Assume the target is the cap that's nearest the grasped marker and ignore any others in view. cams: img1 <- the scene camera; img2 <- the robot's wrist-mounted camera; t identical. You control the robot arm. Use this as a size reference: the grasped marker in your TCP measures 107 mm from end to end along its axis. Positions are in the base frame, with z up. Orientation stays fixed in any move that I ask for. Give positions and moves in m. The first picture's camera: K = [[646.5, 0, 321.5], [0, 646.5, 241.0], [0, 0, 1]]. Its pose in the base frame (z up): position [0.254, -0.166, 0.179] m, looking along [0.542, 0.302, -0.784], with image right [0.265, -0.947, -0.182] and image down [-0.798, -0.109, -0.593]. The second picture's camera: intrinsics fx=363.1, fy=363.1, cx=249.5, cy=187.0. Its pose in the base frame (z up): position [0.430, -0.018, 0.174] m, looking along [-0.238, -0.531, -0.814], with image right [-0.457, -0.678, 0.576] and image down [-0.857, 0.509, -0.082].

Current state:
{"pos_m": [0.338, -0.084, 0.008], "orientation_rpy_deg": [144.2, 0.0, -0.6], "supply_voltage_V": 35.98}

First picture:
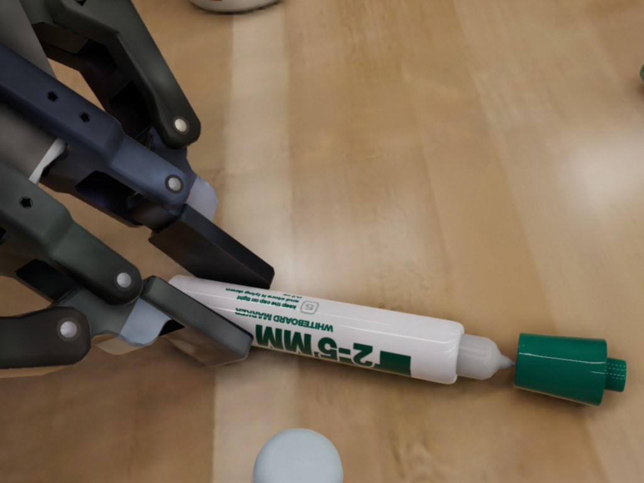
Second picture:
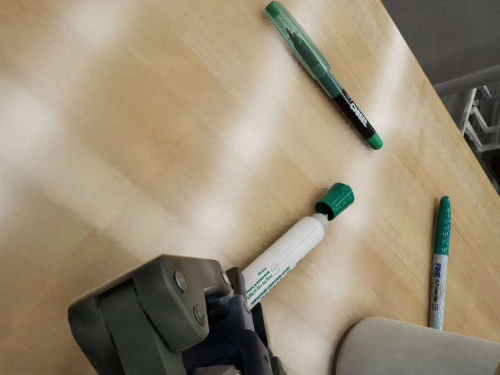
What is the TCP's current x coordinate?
0.338
